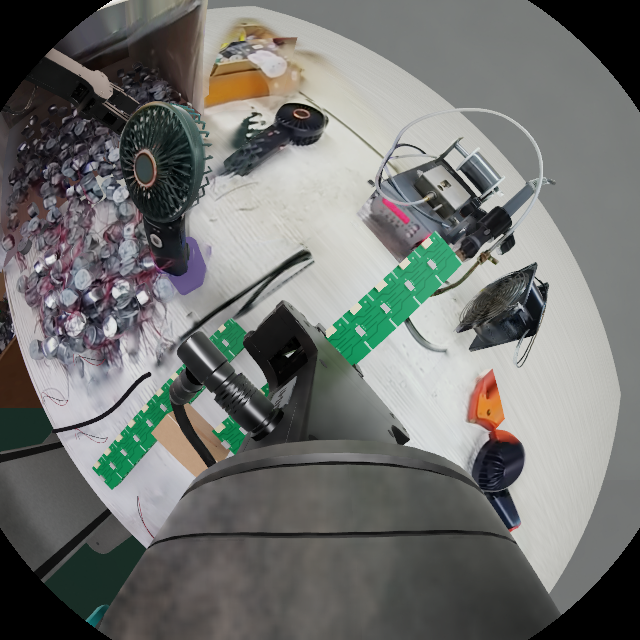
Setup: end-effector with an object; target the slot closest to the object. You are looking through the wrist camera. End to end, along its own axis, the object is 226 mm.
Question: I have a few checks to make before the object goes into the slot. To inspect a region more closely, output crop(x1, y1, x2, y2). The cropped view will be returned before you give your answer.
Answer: crop(160, 380, 290, 510)
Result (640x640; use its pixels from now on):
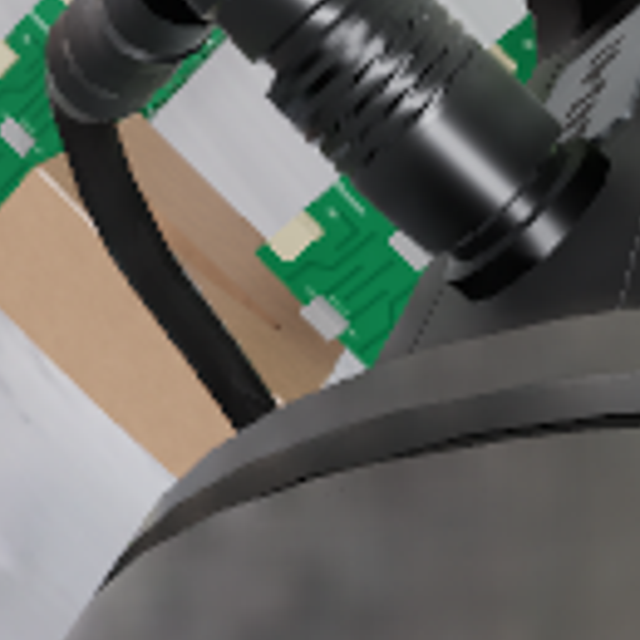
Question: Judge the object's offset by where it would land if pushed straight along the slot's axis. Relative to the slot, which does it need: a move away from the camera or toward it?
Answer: toward
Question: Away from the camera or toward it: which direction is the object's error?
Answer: Away from the camera.
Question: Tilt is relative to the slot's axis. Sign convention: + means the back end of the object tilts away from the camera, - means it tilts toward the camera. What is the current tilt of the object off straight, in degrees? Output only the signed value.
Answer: -13
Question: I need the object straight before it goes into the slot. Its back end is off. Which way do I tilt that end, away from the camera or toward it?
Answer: Away from the camera.
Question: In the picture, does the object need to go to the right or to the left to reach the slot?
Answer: It needs to go to the left.
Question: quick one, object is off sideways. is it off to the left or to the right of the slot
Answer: to the right
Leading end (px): [318, 323]
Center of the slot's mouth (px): [195, 259]
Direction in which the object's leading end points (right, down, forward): [-0.74, 0.67, 0.08]
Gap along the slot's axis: 3.2 mm
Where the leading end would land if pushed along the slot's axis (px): [306, 335]
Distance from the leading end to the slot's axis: 22.4 mm
